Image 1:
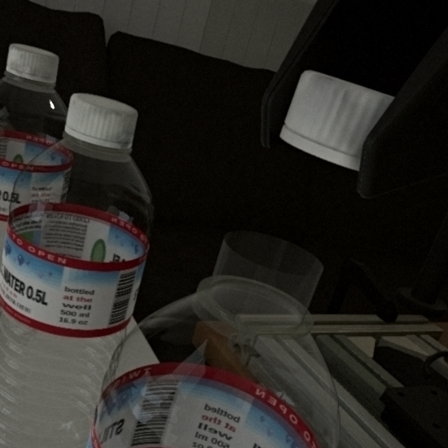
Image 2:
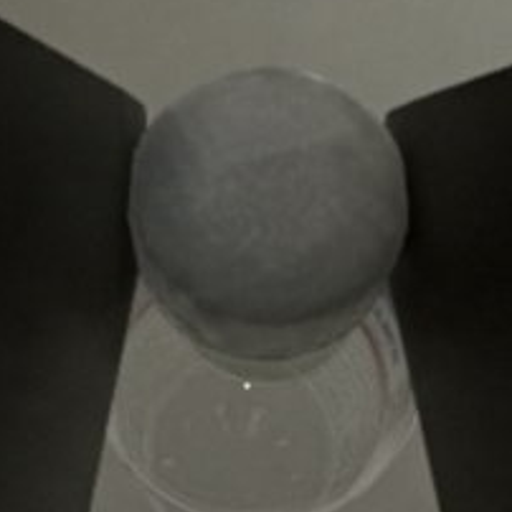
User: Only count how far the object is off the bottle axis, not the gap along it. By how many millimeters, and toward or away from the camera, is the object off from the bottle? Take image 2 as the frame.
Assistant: 8 mm toward the camera.
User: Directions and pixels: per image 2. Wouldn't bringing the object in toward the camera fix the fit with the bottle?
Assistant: No
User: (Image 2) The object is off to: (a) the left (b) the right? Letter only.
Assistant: a
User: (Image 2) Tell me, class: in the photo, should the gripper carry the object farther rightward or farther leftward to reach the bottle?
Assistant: It should carry it farther rightward.
